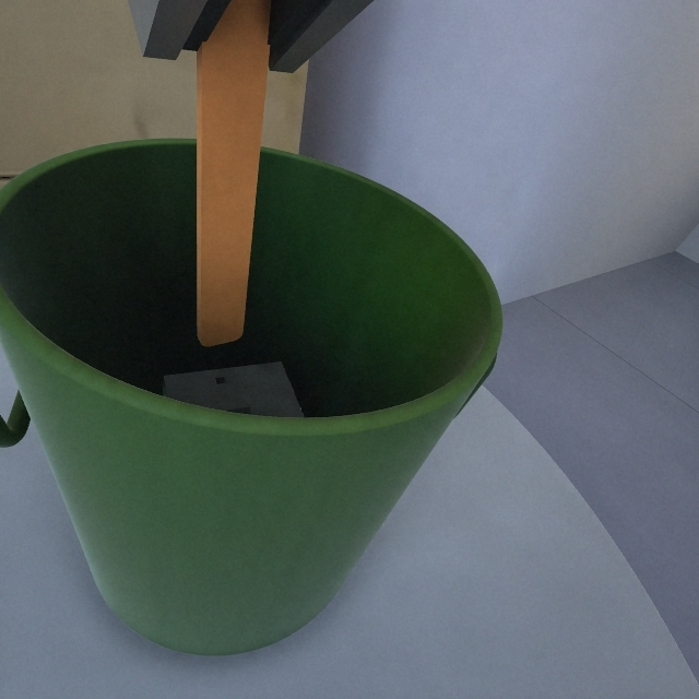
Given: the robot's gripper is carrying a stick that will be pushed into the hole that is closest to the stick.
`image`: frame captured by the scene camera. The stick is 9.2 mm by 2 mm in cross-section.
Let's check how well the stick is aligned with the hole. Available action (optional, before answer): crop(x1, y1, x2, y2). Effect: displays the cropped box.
crop(80, 190, 380, 490)
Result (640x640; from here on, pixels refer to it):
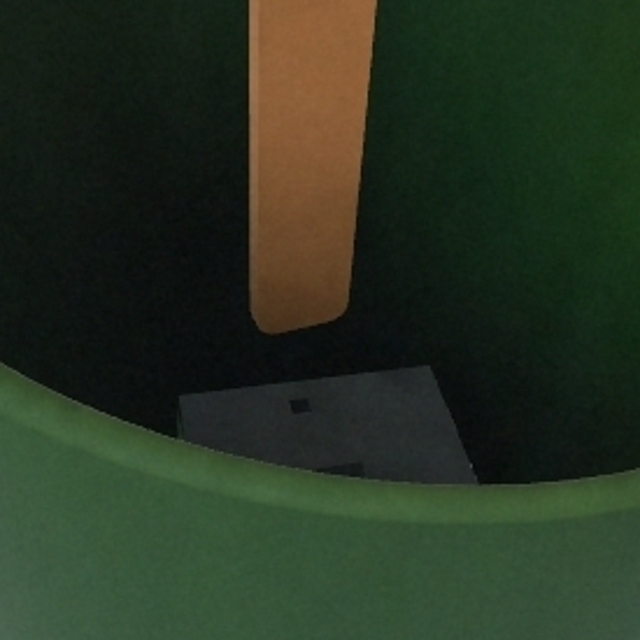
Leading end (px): [299, 320]
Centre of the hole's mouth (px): [321, 479]
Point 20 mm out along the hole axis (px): [333, 361]
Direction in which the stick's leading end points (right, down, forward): [-0.23, 0.71, 0.66]
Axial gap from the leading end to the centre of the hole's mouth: 25.1 mm
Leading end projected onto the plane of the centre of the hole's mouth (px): [288, 475]
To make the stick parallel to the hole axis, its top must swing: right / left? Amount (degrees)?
Right, 1°
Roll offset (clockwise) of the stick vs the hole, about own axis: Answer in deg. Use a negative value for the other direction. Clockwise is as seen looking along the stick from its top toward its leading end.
-10
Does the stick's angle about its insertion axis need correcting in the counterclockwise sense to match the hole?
No.
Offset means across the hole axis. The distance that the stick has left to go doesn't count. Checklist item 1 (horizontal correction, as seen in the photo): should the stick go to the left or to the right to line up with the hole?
Right
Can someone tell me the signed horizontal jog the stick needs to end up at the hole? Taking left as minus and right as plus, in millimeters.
+3.7 mm
